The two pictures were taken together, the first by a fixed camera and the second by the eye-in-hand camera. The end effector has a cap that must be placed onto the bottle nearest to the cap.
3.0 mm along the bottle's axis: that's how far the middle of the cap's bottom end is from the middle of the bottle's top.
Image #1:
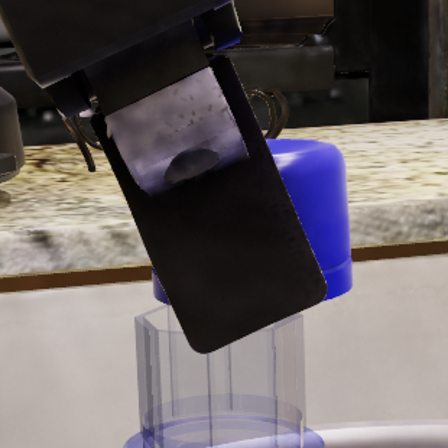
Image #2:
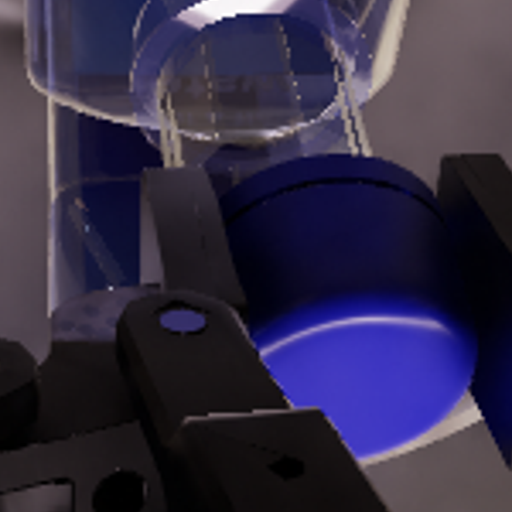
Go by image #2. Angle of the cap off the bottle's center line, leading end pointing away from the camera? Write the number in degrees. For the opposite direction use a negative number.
1
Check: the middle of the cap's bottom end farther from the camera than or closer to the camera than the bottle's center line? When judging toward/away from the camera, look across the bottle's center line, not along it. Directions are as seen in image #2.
Farther
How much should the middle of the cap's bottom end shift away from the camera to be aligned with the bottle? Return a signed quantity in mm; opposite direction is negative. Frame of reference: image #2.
-7.1
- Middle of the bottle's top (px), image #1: (218, 316)
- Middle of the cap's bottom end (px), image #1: (252, 288)
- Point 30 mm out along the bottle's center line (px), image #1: (210, 122)
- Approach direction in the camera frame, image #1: [0.05, 0.98, 0.18]
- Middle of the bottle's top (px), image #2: (273, 200)
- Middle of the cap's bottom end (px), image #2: (318, 250)
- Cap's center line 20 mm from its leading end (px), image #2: (345, 376)
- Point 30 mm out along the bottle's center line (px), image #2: (309, 398)
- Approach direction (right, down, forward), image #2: [-0.03, -0.58, 0.81]
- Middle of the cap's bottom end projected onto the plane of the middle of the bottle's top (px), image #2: (314, 233)
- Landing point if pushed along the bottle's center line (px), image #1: (252, 306)
